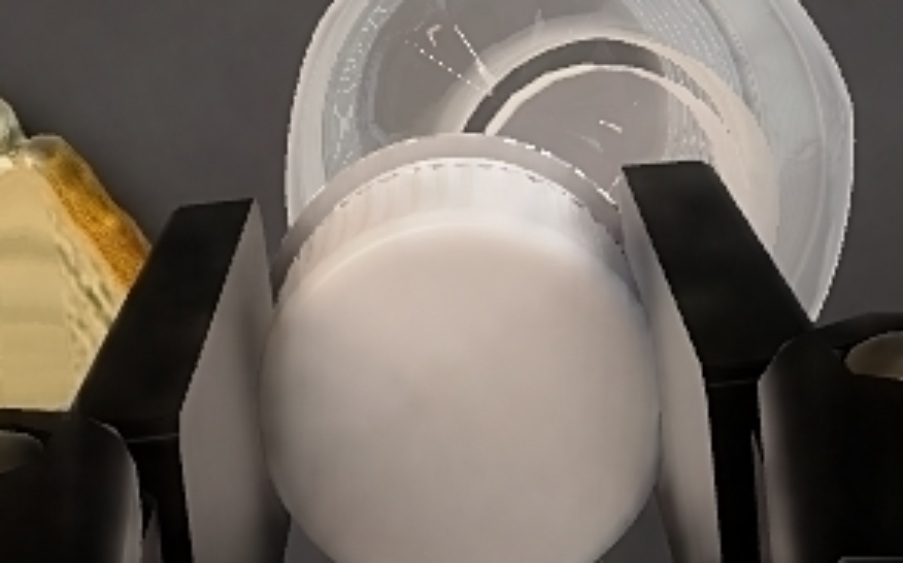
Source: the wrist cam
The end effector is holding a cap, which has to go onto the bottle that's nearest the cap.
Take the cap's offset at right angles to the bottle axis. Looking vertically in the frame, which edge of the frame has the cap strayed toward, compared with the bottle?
The bottom edge
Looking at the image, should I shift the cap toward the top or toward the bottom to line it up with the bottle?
Shift it toward the top of the image.
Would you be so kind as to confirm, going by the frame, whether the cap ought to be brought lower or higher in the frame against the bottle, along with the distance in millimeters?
Higher, 6.5 mm
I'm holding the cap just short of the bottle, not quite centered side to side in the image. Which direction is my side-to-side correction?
Rightward.
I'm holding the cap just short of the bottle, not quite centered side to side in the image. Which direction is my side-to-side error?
Leftward.
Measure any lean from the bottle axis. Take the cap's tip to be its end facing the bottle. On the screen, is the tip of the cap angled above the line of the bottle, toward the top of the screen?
Yes
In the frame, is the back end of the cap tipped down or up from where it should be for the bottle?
down
